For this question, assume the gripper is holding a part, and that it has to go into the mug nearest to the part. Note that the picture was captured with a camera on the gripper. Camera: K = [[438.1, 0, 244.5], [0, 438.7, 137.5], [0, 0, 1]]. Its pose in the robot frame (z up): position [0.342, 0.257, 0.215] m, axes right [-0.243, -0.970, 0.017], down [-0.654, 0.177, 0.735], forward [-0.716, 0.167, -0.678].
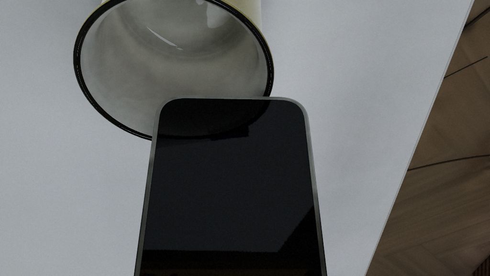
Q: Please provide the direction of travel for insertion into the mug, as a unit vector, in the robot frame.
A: [0.00, 0.00, -1.00]
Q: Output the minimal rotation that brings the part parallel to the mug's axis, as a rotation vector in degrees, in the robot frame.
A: [2, 8, 0]
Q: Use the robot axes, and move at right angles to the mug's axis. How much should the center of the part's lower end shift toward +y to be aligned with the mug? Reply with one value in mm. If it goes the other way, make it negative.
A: 23.8
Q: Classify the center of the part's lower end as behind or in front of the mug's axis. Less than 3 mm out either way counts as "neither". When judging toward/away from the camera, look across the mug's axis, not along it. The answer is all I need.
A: Behind
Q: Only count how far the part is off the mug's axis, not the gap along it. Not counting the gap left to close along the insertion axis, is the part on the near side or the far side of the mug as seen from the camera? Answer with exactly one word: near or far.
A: far
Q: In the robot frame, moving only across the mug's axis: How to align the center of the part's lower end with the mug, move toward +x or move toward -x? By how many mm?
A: +x, 19.0 mm
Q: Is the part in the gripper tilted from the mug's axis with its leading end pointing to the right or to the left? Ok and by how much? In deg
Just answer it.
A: Left, 1°
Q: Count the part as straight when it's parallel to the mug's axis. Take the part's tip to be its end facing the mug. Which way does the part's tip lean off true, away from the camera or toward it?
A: Toward
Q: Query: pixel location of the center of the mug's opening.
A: (175, 79)
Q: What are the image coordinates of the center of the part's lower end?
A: (232, 100)
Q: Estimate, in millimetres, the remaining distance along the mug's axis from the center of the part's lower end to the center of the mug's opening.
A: 1.6 mm
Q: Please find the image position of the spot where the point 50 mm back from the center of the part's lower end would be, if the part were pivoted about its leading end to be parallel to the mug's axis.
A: (232, 179)
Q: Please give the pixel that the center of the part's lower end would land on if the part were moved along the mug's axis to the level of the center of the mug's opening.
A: (232, 98)
